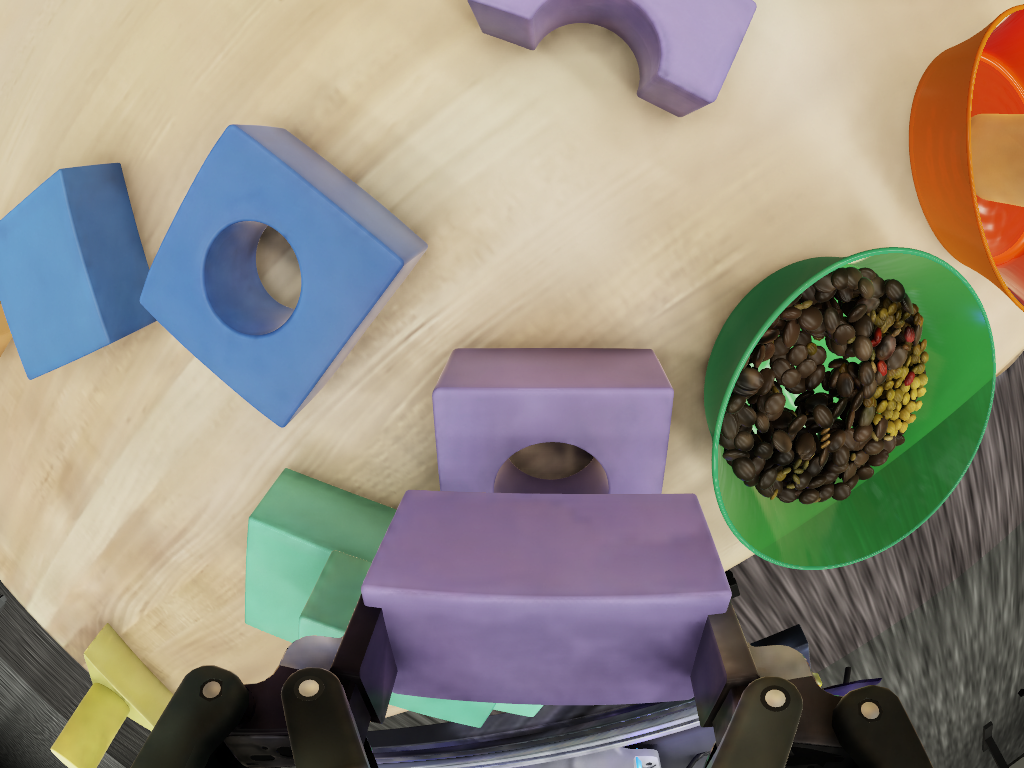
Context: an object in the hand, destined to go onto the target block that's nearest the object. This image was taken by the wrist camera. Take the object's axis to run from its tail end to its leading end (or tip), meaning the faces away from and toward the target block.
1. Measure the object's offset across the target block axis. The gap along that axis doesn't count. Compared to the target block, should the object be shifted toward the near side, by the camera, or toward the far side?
Toward the far side, 5.4 mm.

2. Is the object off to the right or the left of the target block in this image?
The left

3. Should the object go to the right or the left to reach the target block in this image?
The right

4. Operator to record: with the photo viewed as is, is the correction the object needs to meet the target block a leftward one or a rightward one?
Rightward
